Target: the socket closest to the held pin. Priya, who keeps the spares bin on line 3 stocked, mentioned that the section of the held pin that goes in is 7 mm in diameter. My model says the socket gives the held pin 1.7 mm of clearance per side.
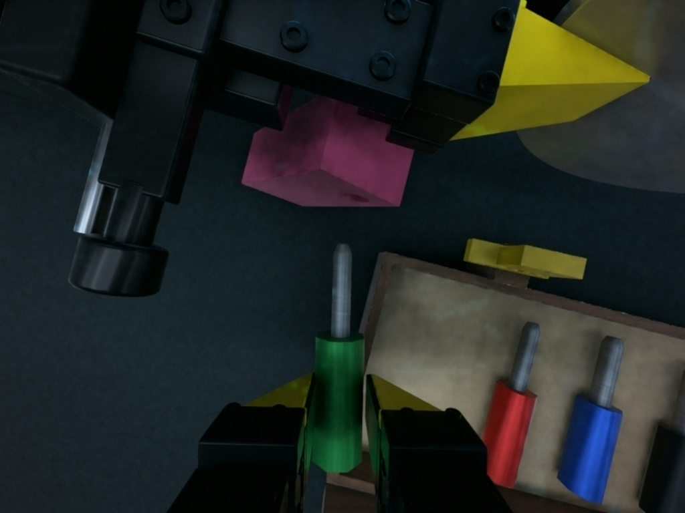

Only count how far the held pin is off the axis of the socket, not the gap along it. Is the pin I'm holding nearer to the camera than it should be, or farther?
It's farther than it should be.
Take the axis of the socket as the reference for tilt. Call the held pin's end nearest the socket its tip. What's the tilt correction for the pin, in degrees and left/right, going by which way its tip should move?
13° right
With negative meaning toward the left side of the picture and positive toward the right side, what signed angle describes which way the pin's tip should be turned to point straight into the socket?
+13°
